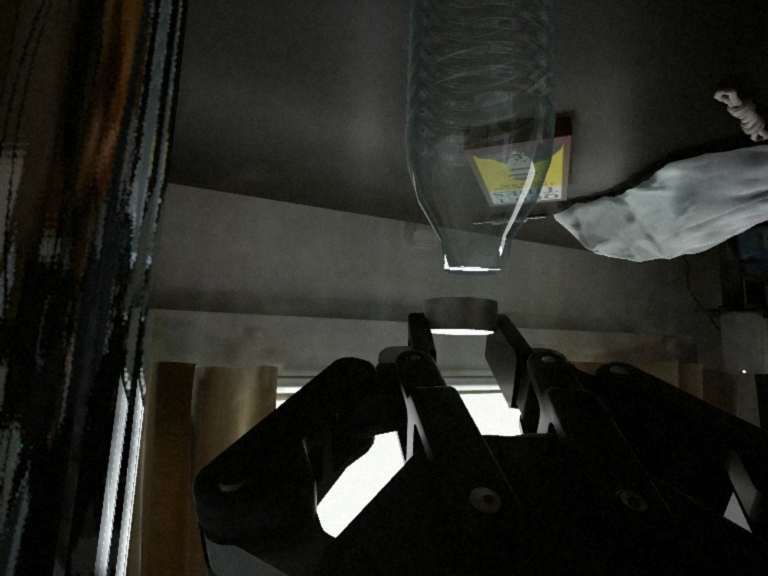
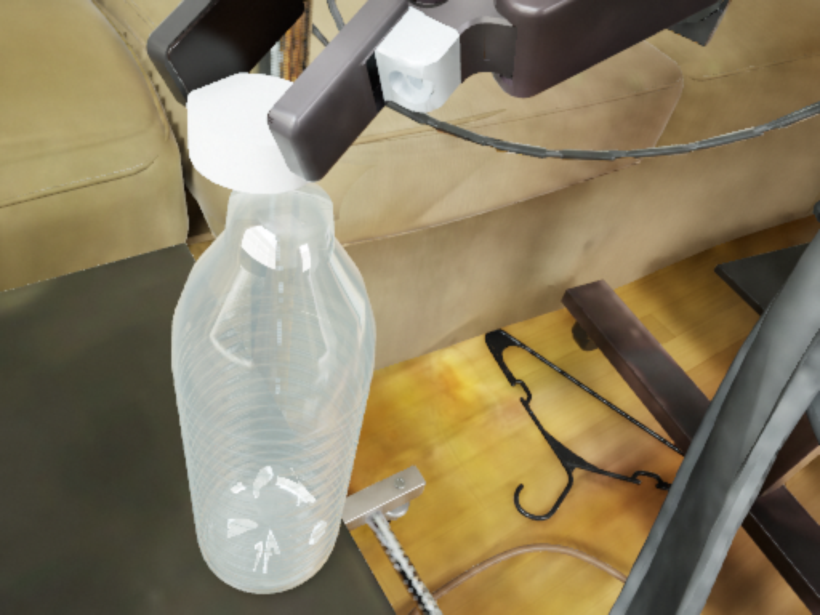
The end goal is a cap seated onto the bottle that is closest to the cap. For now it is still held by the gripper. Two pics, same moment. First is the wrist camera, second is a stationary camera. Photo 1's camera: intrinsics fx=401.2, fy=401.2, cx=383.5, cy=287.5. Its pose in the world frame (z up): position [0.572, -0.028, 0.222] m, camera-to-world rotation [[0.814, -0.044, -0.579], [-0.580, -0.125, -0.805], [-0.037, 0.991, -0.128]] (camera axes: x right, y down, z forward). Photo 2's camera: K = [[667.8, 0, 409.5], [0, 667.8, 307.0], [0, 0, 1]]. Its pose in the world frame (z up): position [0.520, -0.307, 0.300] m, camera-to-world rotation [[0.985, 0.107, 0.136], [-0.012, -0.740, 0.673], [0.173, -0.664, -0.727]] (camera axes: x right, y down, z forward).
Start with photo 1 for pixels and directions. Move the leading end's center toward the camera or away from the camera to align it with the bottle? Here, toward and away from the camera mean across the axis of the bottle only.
toward
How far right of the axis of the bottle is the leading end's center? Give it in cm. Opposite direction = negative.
-0.6
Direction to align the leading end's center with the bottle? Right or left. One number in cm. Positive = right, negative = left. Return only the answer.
+0.6
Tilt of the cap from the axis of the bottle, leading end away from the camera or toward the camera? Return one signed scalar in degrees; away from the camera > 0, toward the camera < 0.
+3
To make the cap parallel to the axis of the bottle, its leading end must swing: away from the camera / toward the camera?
toward
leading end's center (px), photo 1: [460, 302]
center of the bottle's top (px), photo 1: [475, 270]
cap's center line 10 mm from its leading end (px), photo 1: [459, 327]
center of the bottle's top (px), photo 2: [281, 204]
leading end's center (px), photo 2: [256, 154]
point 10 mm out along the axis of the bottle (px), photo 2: [283, 171]
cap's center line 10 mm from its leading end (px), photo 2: [258, 115]
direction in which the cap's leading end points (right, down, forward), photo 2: [-0.20, 0.69, 0.69]
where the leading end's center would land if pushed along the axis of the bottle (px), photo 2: [256, 198]
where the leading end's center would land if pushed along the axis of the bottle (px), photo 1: [460, 271]
